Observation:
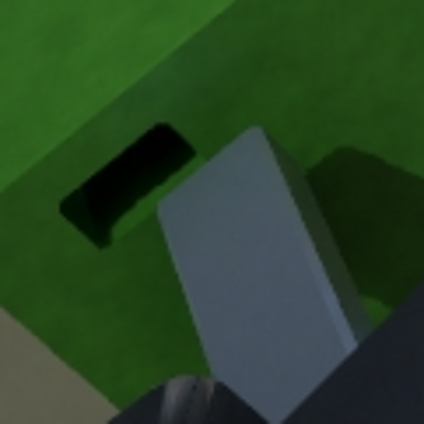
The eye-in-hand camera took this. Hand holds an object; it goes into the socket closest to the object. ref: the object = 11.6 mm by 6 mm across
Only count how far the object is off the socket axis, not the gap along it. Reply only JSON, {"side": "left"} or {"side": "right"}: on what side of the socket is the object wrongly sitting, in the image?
{"side": "right"}

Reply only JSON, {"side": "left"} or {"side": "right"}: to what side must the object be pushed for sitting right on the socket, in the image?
{"side": "left"}
